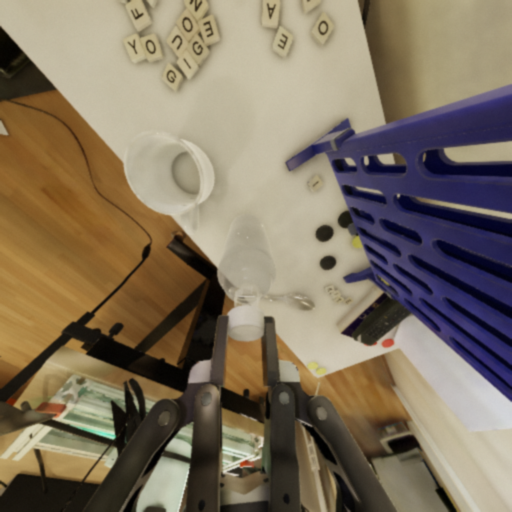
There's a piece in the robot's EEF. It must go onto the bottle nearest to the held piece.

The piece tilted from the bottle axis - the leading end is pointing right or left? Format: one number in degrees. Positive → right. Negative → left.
0
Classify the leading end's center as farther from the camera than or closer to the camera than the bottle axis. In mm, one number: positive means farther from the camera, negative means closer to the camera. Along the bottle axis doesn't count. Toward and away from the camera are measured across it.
-4.4
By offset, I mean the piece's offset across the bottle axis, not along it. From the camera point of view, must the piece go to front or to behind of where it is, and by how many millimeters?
To behind, 4.4 mm
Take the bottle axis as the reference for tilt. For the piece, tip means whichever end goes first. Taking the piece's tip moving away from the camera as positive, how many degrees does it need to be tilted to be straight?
13°
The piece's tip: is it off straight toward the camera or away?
Toward, by 13°.
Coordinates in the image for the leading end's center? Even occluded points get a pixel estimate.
(246, 316)
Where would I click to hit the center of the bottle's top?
(246, 303)
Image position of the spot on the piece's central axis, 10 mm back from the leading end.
(246, 329)
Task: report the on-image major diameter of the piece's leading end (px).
38
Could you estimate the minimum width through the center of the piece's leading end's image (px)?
20
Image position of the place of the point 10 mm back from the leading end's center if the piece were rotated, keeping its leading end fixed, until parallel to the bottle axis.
(246, 327)
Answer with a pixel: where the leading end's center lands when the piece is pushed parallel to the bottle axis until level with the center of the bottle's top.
(246, 299)
